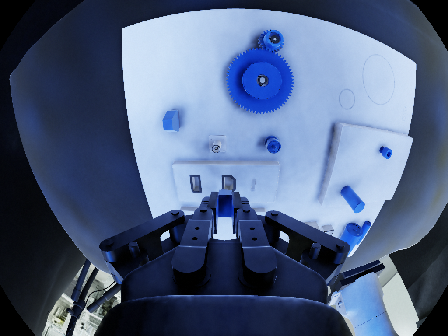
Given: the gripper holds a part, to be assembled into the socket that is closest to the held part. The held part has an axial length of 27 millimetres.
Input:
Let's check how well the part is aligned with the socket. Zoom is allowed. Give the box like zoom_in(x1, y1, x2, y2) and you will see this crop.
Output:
zoom_in(160, 160, 260, 260)
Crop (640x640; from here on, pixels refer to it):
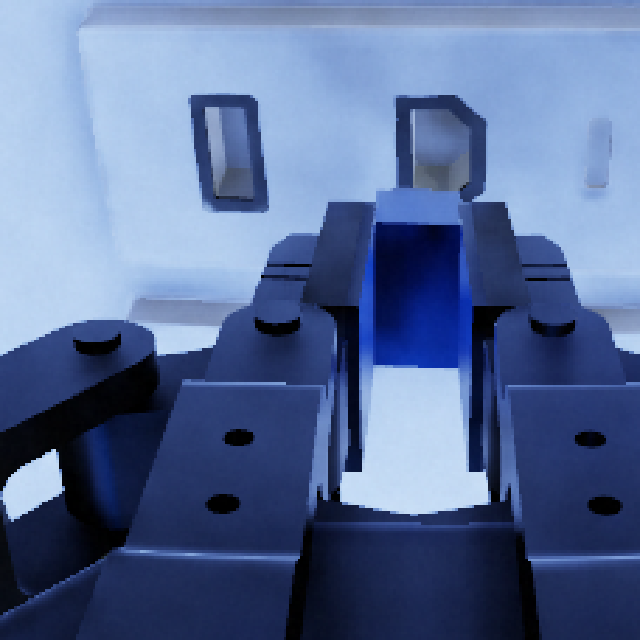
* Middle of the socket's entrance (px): [439, 157]
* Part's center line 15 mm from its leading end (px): [416, 268]
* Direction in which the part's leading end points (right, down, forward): [0.00, -0.13, 0.99]
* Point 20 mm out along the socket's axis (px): [435, 225]
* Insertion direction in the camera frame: [0.05, -0.45, 0.89]
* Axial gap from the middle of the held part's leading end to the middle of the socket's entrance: 20 mm
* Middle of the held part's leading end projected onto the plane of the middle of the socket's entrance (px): [421, 170]

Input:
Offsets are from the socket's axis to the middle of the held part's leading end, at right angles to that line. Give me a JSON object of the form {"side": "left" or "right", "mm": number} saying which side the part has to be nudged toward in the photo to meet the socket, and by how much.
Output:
{"side": "right", "mm": 3}

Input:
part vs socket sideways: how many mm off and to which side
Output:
3 mm, left

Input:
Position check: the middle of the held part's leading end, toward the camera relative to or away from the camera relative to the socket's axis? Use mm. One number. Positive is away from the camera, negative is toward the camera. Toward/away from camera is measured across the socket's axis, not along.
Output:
+3

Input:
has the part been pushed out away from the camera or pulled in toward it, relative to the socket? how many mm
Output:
pushed out away from the camera, 3 mm

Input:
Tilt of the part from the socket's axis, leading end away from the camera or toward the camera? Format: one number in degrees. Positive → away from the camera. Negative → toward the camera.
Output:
+20

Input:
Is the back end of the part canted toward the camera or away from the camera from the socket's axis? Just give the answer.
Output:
Toward
